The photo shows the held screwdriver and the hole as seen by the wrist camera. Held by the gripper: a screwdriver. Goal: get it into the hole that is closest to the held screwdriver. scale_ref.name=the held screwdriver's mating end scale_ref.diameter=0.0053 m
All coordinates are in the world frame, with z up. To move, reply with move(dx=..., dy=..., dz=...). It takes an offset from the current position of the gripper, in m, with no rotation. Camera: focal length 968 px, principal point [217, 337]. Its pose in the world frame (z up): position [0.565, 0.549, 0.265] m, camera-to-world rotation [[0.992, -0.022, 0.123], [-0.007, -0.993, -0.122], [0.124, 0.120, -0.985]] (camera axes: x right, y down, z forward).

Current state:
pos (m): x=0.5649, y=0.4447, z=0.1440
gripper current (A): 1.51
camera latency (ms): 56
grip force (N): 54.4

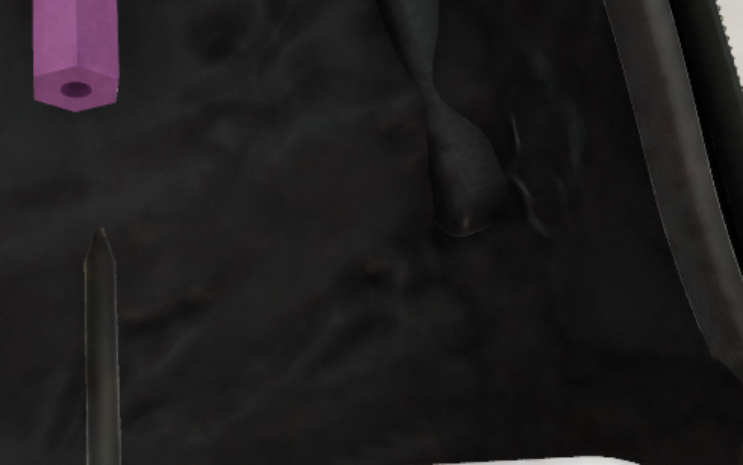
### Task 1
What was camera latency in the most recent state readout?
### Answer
56 ms
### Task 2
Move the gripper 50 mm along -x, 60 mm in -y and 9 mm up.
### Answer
move(dx=-0.0500, dy=-0.0600, dz=0.0090)
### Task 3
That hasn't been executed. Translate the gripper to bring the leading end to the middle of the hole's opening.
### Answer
move(dx=-0.0038, dy=0.0267, dz=-0.0209)
